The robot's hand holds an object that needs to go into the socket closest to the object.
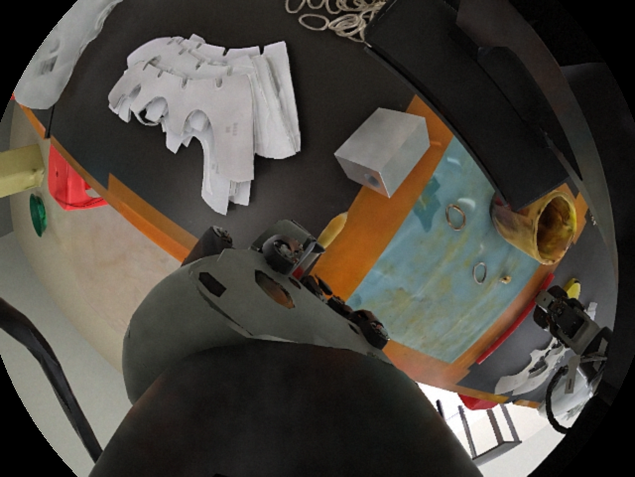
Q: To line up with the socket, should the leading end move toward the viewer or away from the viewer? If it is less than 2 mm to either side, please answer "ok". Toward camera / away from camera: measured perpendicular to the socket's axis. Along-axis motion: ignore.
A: toward
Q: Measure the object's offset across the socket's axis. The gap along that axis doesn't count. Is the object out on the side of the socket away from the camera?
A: Yes
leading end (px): [347, 211]
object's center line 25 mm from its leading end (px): [324, 239]
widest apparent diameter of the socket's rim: 20 px
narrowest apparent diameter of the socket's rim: 7 px
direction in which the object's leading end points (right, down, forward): [0.63, -0.77, 0.10]
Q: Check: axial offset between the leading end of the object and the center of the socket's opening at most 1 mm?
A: no
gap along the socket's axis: 26.4 mm
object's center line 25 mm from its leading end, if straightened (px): [323, 239]
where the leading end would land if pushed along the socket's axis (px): [370, 184]
